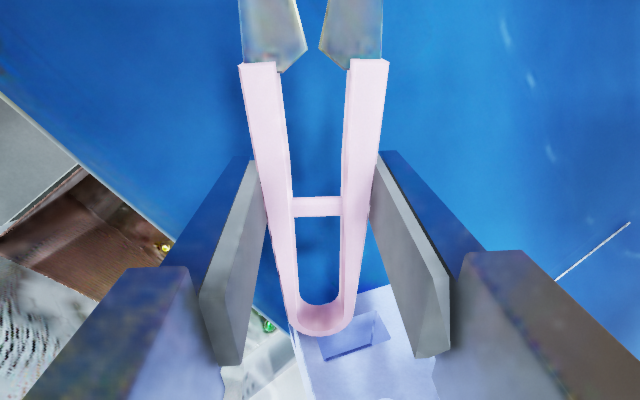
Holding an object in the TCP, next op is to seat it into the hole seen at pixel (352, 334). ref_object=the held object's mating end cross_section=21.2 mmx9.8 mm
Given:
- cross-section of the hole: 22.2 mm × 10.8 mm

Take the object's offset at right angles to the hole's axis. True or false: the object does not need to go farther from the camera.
True
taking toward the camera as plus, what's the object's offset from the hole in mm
-2 mm
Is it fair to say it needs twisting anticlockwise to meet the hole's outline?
Yes
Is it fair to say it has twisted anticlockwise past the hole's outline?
No
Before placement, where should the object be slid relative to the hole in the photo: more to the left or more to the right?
It should be slid more to the right.
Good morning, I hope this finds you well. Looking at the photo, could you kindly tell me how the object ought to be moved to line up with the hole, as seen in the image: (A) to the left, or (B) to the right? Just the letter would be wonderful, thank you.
B
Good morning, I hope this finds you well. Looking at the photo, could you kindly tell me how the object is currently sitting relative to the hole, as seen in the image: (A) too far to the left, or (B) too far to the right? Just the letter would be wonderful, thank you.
A
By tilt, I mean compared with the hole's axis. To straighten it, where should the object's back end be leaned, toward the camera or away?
It should be leaned toward the camera.
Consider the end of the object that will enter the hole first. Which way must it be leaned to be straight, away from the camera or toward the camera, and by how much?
Away from the camera, 9°
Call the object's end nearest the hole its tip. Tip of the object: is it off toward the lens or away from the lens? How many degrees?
Toward the lens, 9°
